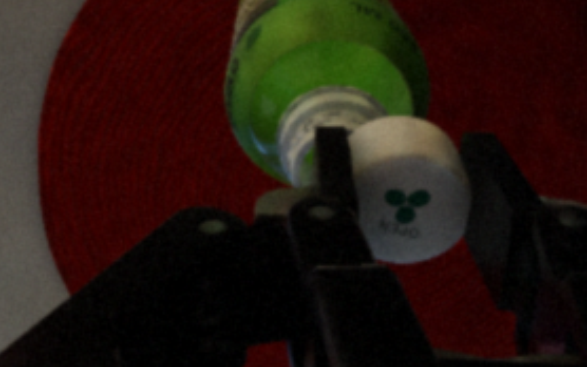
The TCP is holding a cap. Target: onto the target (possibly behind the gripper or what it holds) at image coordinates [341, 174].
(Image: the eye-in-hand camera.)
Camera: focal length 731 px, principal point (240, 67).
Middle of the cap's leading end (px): (395, 168)
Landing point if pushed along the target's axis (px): (391, 159)
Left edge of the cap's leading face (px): (334, 181)
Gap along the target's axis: 5.3 mm
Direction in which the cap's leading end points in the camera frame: [0.06, -0.42, 0.91]
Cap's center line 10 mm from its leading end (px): (401, 192)
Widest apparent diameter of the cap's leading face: 127 px
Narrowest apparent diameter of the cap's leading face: 105 px
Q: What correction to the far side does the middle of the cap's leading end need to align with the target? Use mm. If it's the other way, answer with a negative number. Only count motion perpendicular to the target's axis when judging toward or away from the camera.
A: 1.0
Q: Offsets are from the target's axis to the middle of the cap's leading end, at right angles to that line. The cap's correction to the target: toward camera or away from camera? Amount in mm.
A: Away from camera, 1.0 mm.
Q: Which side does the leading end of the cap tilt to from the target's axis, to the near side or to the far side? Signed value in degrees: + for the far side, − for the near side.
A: -6
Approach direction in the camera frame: [0.04, -0.32, 0.95]
